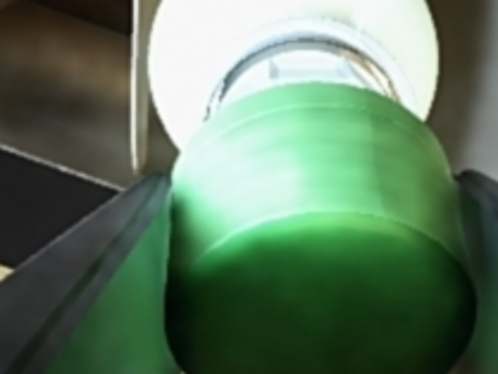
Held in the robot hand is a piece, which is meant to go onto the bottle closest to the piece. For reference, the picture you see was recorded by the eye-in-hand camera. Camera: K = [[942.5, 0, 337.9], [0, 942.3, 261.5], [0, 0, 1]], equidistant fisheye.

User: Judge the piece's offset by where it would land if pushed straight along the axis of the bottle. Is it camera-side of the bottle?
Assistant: No.
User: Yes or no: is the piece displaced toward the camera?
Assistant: No
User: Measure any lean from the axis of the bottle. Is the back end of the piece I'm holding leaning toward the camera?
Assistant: No.
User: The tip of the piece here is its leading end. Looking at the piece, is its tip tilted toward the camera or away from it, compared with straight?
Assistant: toward
